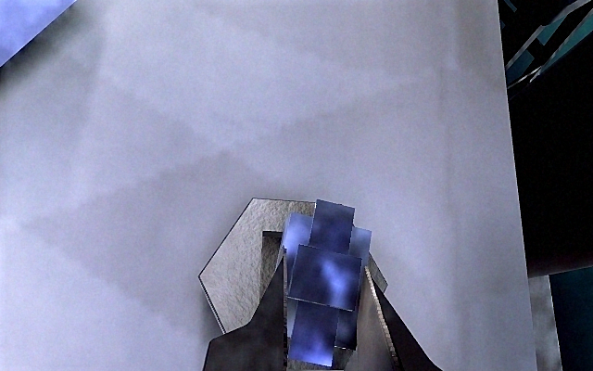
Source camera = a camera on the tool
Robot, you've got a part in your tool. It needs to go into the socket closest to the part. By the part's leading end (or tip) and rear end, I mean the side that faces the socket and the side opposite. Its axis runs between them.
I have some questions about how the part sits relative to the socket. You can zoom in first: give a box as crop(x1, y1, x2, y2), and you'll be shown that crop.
crop(220, 171, 420, 371)
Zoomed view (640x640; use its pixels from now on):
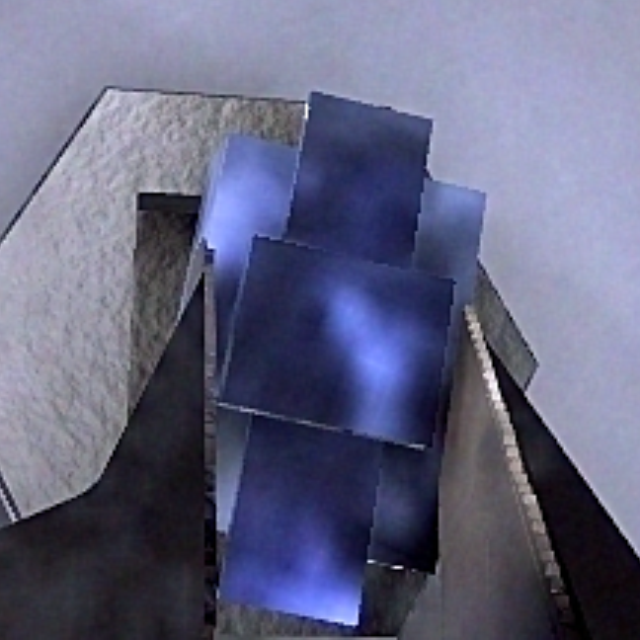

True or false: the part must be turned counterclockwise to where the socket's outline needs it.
True

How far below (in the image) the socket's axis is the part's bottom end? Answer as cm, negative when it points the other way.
0.27

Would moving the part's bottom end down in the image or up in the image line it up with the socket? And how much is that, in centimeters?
Up, 0.27 cm

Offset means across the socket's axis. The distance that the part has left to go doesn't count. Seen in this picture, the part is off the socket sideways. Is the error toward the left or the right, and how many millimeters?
Toward the right, 1.0 mm

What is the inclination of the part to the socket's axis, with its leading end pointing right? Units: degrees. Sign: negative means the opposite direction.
-1

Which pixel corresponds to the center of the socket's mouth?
(245, 350)

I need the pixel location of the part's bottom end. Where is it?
(300, 357)

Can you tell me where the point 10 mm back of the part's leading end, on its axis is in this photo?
(332, 343)

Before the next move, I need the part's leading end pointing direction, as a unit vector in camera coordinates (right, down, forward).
[-0.18, 0.30, 0.94]

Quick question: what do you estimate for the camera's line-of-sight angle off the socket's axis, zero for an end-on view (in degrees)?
12°

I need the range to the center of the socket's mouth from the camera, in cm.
12.4 cm

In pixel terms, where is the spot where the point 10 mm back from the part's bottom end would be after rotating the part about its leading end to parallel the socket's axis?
(330, 339)

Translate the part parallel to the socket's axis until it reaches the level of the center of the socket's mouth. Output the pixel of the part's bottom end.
(257, 383)
